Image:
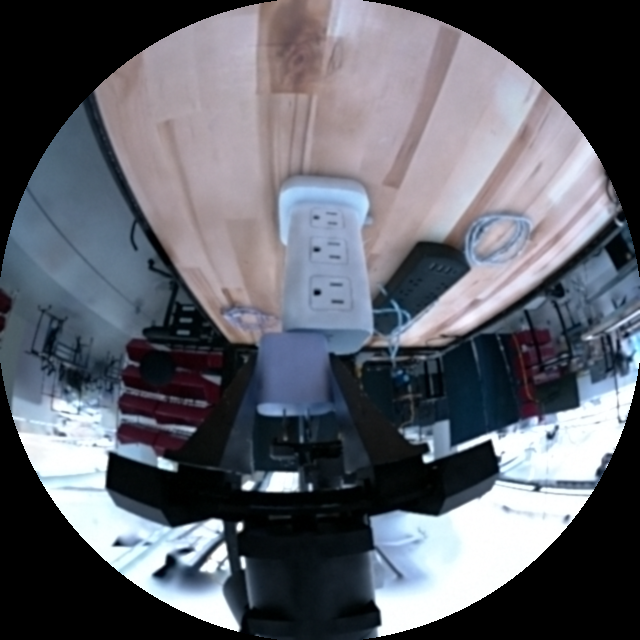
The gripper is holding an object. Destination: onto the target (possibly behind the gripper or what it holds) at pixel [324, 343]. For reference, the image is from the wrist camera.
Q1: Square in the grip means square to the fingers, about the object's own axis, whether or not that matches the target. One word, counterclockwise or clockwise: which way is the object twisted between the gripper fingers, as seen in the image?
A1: clockwise
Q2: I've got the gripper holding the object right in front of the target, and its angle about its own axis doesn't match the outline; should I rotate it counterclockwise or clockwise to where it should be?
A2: Rotate it 6° counterclockwise.
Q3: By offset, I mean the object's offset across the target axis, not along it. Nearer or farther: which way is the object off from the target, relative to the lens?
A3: Nearer
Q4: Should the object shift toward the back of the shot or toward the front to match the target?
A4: Toward the back
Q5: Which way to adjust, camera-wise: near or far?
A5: Far.
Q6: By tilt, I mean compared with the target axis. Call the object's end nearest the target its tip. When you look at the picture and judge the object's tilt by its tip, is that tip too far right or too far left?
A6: The tip is too far left.
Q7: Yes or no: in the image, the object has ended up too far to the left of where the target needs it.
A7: Yes
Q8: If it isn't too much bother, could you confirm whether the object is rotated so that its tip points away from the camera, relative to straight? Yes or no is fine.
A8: Yes
